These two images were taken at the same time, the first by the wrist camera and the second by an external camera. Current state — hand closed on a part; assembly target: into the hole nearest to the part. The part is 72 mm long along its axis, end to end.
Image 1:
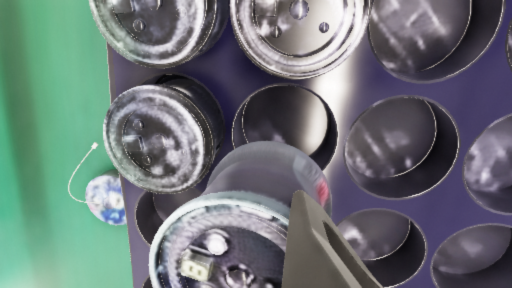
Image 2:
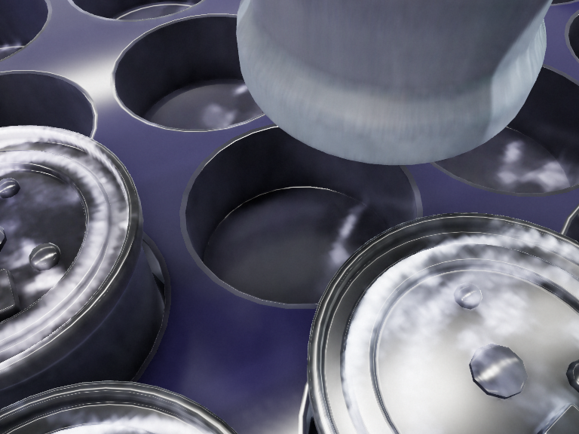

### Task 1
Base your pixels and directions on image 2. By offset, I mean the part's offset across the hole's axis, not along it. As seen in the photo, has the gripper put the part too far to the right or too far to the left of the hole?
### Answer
It has put it too far to the right.
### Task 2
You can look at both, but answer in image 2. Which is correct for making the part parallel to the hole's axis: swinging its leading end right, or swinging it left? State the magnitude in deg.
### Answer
Right, 1 deg
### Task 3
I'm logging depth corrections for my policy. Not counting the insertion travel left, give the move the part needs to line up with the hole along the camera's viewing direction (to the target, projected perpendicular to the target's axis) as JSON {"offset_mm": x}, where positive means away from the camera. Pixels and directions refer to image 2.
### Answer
{"offset_mm": -7.9}
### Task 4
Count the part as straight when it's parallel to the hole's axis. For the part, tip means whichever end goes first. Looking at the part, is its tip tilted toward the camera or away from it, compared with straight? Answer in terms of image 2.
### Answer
away
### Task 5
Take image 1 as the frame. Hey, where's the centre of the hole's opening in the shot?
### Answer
(283, 137)
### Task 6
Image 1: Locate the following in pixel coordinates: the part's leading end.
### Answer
(269, 198)
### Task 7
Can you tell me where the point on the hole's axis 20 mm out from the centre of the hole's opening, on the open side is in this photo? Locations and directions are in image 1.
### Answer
(282, 147)
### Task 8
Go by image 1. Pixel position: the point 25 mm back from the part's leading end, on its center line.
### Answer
(261, 220)
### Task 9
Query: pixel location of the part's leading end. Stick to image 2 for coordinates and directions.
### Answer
(381, 55)
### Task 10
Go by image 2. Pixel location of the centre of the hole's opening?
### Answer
(300, 201)
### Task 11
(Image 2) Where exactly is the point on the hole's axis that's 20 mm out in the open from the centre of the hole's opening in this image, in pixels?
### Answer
(300, 157)
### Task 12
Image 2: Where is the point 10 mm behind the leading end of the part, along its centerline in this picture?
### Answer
(388, 21)
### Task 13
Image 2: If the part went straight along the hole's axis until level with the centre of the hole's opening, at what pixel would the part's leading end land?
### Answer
(363, 187)
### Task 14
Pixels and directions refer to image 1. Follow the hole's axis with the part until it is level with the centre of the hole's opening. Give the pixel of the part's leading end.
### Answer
(275, 163)
